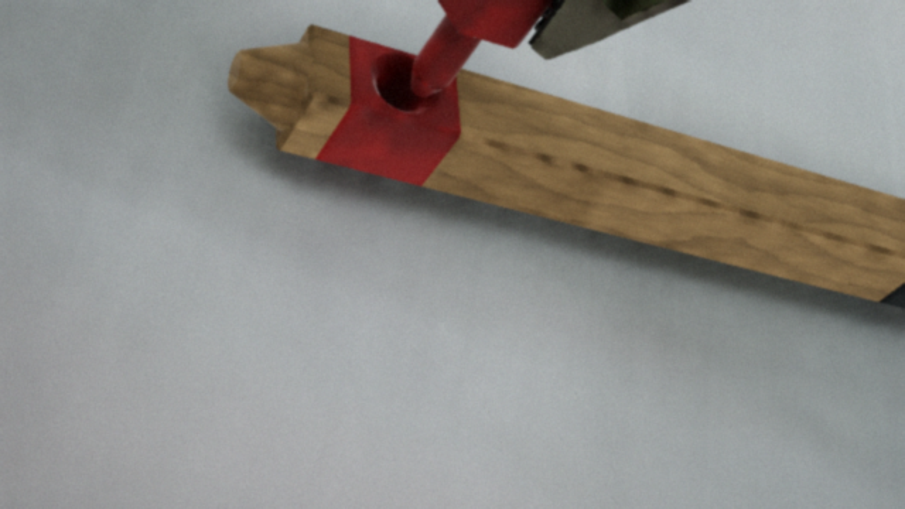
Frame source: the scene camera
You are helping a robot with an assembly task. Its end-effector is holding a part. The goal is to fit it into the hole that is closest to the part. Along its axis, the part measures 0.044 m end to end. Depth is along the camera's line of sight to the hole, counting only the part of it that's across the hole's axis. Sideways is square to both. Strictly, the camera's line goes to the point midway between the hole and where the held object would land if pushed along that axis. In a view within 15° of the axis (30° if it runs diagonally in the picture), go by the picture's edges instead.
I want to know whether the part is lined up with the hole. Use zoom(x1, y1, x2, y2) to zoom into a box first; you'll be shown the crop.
zoom(360, 0, 610, 250)
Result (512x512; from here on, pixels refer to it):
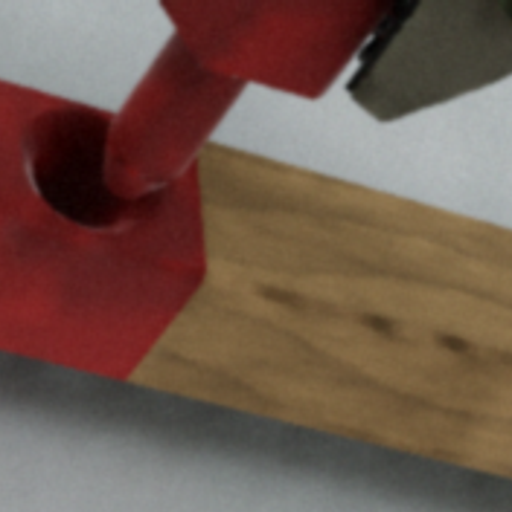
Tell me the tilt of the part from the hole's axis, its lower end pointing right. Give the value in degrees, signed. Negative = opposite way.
0
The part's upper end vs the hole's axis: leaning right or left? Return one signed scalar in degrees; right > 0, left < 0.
0
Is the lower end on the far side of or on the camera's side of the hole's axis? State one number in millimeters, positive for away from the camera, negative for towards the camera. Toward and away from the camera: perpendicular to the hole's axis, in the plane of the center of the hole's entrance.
-2.2
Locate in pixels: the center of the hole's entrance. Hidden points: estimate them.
[91, 170]
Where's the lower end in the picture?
[120, 185]
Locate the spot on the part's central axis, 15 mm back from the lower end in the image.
[204, 67]
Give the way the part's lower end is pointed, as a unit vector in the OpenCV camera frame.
[-0.44, 0.52, 0.73]
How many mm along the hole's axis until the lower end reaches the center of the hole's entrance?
2.5 mm
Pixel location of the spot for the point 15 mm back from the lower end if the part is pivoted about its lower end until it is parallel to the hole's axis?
[206, 66]
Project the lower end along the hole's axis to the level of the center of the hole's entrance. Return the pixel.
[106, 204]
